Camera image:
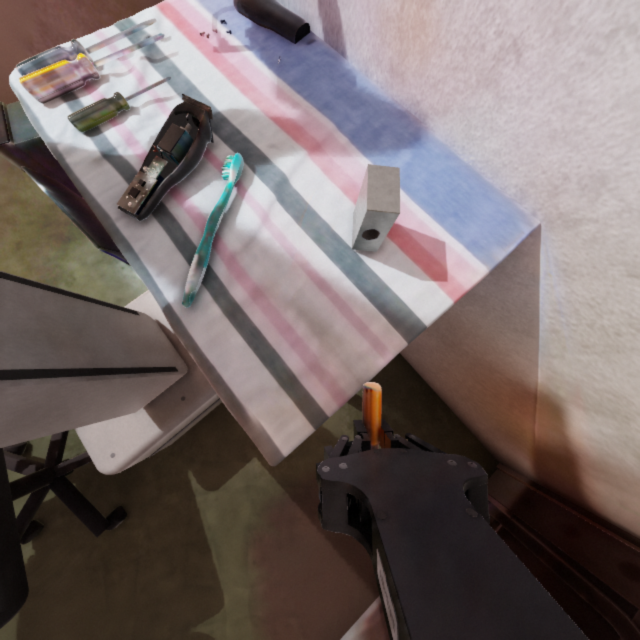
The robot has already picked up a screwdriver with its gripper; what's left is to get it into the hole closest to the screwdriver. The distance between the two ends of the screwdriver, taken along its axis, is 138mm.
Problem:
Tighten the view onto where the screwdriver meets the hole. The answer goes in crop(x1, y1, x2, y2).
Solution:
crop(220, 190, 520, 490)
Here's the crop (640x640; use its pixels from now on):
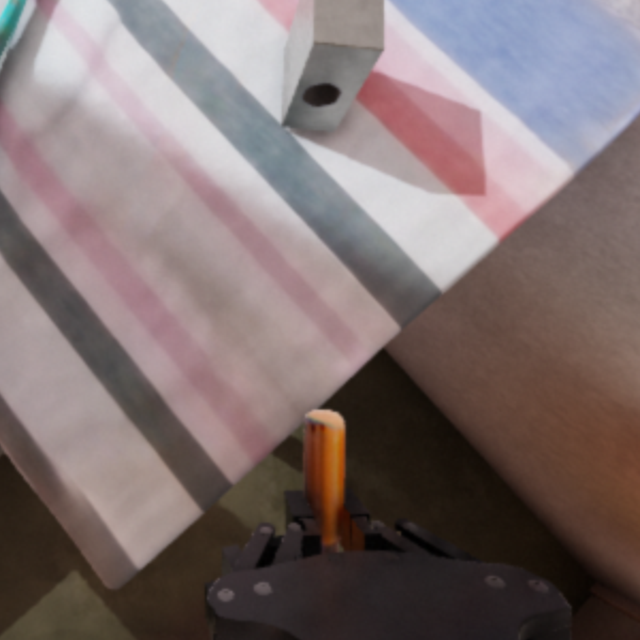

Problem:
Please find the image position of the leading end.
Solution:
[324, 412]

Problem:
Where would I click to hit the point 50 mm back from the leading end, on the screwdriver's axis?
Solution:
[323, 539]

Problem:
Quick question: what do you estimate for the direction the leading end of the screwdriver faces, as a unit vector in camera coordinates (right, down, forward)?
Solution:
[-0.01, -1.00, -0.04]

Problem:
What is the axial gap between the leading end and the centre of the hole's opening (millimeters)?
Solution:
135.4 mm

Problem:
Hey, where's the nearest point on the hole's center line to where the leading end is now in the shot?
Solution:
[314, 411]

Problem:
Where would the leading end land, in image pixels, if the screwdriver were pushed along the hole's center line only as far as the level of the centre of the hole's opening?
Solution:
[329, 97]

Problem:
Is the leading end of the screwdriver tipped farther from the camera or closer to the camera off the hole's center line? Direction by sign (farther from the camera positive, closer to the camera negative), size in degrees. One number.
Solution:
-15

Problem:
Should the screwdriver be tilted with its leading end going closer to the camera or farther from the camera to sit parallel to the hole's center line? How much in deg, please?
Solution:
Farther, 15 deg
